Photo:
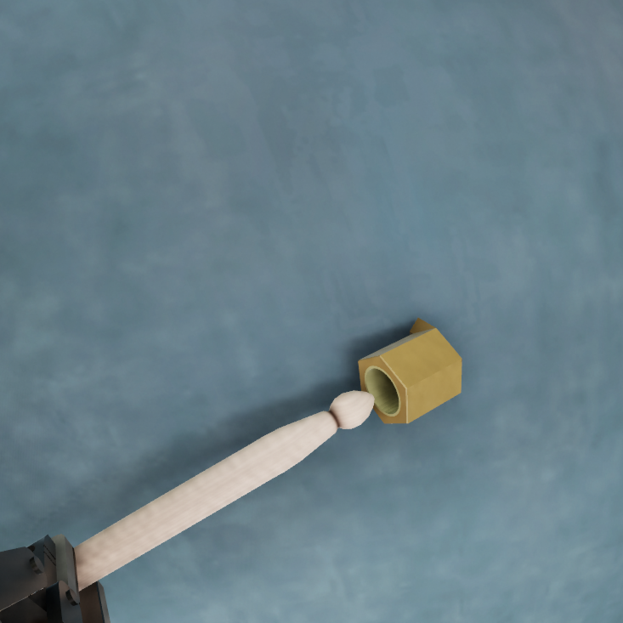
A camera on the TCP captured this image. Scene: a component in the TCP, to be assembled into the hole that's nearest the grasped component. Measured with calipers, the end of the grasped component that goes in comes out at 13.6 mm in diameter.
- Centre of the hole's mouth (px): x=382, y=391
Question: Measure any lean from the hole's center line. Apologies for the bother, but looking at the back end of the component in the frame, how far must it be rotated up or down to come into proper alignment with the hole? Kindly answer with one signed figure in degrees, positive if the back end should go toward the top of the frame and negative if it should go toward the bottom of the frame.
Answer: +2°
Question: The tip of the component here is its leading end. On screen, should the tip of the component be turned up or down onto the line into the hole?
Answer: down
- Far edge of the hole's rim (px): x=371, y=397
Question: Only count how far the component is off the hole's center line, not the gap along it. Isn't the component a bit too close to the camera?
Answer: No
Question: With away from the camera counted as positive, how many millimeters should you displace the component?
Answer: -7 mm
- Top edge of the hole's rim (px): x=370, y=369
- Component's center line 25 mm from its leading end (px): x=321, y=426
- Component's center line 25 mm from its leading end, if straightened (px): x=322, y=423
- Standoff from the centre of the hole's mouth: 0 mm
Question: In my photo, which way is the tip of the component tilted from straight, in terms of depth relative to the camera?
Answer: Toward the camera
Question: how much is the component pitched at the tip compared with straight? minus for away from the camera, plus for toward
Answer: +6°
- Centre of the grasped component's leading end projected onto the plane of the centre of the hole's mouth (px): x=373, y=396
